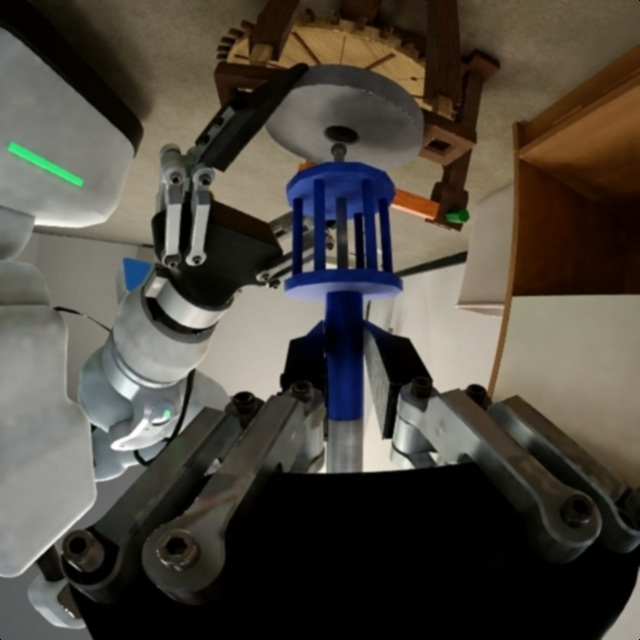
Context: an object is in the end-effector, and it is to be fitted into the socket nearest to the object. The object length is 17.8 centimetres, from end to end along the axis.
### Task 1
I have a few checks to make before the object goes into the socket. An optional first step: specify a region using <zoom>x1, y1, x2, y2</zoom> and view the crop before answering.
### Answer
<zoom>280, 110, 380, 210</zoom>
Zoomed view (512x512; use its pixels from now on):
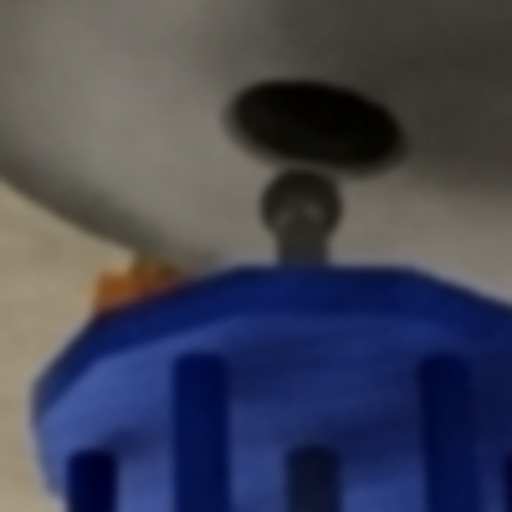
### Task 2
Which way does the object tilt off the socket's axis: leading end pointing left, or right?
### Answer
left
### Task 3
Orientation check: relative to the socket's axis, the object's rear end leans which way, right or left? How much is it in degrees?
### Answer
11° right
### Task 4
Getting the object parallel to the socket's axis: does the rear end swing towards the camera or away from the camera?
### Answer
away
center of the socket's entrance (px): [314, 131]
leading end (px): [299, 176]
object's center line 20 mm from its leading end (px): [307, 345]
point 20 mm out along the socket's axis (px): [278, 302]
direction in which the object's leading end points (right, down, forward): [-0.01, -1.00, 0.08]
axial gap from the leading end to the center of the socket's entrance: 5.4 mm
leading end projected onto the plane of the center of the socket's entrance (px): [309, 132]
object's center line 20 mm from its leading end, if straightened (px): [262, 352]
